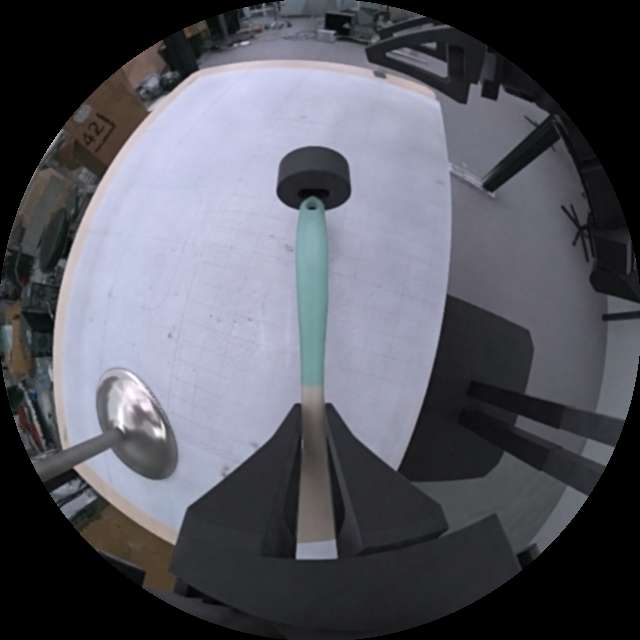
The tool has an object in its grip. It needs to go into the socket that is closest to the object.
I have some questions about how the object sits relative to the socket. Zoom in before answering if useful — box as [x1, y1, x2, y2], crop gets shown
[250, 170, 360, 280]
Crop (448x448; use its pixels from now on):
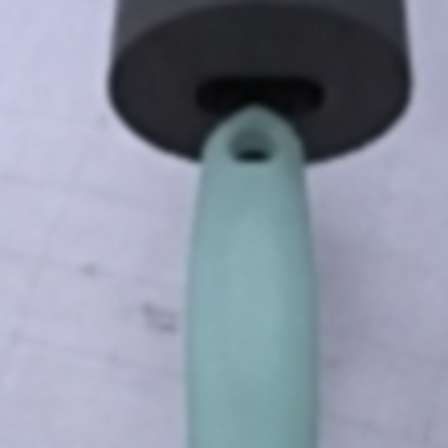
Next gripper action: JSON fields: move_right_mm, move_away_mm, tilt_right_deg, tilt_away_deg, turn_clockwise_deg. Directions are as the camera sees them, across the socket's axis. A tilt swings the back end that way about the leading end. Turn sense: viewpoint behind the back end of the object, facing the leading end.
{"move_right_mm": 0.7, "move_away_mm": -0.3, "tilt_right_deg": 0, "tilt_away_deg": 7, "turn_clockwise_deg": 0}
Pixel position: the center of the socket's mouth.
(259, 96)
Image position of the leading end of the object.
(255, 118)
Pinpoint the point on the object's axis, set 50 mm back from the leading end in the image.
(256, 413)
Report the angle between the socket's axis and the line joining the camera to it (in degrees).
54°
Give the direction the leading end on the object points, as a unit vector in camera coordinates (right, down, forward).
[-0.02, -0.99, 0.17]
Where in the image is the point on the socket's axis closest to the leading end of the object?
(259, 117)
